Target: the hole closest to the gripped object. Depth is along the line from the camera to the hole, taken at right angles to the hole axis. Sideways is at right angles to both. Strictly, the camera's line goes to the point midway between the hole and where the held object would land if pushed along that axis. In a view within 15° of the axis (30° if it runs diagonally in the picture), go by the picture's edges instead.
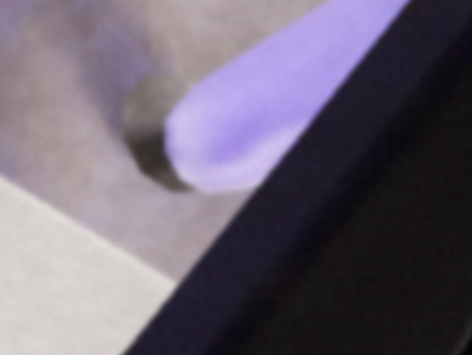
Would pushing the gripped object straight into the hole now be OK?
Not yet. Swing the gripped object's back end 4.0° further from the camera, pivoting on its leading end. Shift the gripped object 1.4 mm toward the top of the picture and 2.1 mm further from the camera. Then slide it straight in.
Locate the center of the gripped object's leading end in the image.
(200, 148)
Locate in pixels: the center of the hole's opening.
(178, 134)
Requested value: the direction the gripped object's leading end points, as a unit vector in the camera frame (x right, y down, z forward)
[-0.67, 0.32, 0.67]
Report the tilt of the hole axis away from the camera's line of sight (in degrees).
41.0°
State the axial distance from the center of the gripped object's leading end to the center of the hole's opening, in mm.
3.4 mm
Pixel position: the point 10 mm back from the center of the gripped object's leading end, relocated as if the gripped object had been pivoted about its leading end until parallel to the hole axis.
(306, 88)
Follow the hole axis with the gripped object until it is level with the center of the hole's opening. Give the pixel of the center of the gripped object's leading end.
(166, 166)
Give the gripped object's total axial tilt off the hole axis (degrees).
4.3°
